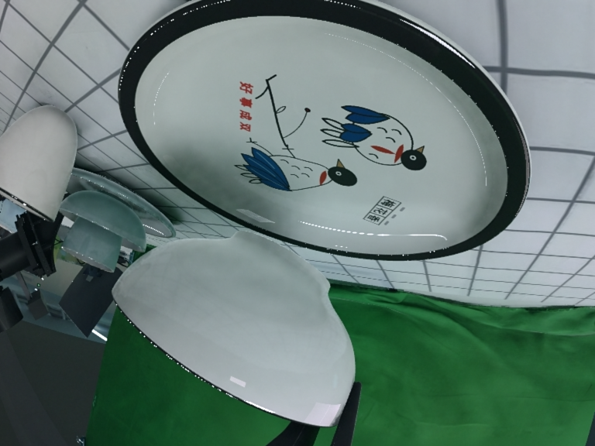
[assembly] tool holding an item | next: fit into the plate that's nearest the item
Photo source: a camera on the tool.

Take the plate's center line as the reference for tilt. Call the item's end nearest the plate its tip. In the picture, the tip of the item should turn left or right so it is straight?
left
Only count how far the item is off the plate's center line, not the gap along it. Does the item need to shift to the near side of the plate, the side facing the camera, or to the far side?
near
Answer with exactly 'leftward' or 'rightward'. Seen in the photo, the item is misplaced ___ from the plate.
leftward
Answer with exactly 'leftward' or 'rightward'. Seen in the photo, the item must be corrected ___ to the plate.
rightward
